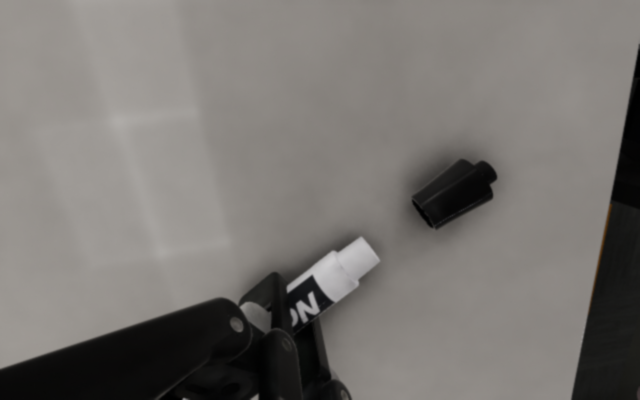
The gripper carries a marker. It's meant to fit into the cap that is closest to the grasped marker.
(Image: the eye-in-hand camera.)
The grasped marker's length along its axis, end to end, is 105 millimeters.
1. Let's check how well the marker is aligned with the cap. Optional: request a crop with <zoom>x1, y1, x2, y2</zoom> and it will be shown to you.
<zoom>290, 150, 480, 340</zoom>
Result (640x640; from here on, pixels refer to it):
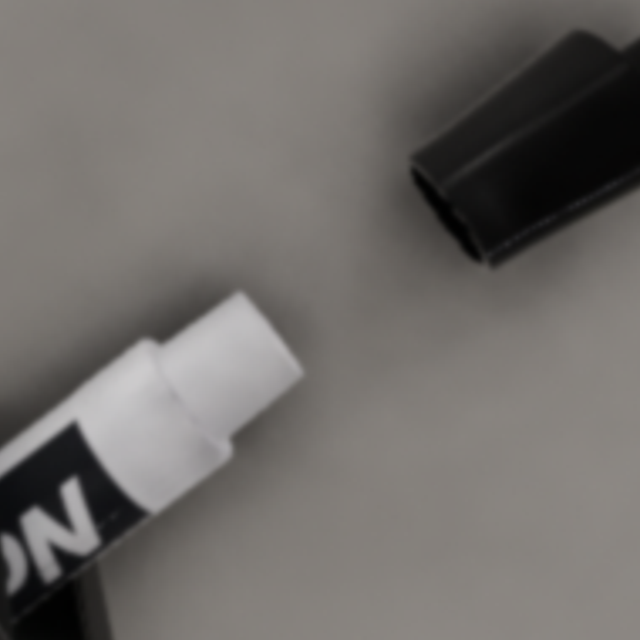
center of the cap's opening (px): (446, 214)
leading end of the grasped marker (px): (271, 333)
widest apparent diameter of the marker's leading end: 107 px
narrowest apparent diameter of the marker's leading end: 8 px
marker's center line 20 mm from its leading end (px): (136, 435)
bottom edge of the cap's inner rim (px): (483, 264)
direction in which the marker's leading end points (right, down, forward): [0.78, -0.62, -0.11]
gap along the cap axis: 23.7 mm
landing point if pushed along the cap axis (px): (444, 218)
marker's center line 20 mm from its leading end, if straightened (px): (129, 426)
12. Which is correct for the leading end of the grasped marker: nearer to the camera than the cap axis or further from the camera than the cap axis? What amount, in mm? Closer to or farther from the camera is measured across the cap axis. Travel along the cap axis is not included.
Unclear from this view: somewhere between 6.0 mm nearer and 6.0 mm further. A closer look or another angle would help.
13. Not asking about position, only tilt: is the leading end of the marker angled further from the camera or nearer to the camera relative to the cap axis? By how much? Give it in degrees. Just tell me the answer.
nearer, 1°
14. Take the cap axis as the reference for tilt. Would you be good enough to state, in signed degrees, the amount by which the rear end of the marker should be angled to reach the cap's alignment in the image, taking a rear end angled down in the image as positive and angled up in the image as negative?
-4°
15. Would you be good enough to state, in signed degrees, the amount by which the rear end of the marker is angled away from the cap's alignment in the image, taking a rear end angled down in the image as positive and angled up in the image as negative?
+4°
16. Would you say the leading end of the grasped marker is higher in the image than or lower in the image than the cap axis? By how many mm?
lower, 0.2 mm
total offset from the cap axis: 2.9 mm
